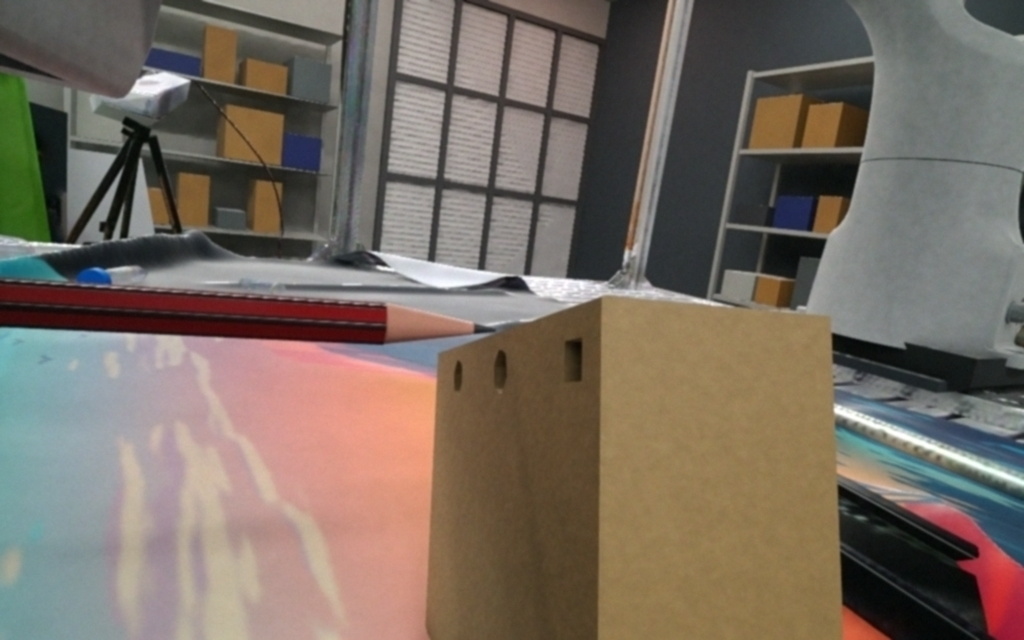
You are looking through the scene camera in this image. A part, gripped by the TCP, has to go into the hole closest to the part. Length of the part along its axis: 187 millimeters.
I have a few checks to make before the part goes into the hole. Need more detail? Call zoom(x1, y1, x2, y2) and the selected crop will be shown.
zoom(300, 220, 570, 490)
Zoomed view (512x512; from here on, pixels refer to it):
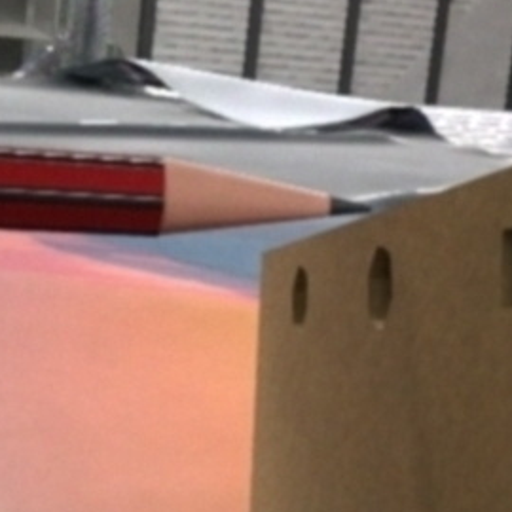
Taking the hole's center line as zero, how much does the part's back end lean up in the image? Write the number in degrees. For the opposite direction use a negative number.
-1
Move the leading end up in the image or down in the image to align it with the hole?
Down
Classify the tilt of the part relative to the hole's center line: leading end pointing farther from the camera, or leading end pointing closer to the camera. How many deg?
0°
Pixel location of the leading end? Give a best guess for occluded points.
[371, 208]
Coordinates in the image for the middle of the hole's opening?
[379, 286]
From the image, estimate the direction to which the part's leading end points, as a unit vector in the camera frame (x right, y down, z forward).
[0.95, 0.06, 0.31]
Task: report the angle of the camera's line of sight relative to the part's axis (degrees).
73°
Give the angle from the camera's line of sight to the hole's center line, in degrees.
73°
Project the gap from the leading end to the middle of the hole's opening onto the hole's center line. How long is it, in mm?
1.7 mm
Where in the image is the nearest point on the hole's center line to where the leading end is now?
[361, 285]
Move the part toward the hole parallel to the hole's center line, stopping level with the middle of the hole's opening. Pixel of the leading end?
[389, 209]
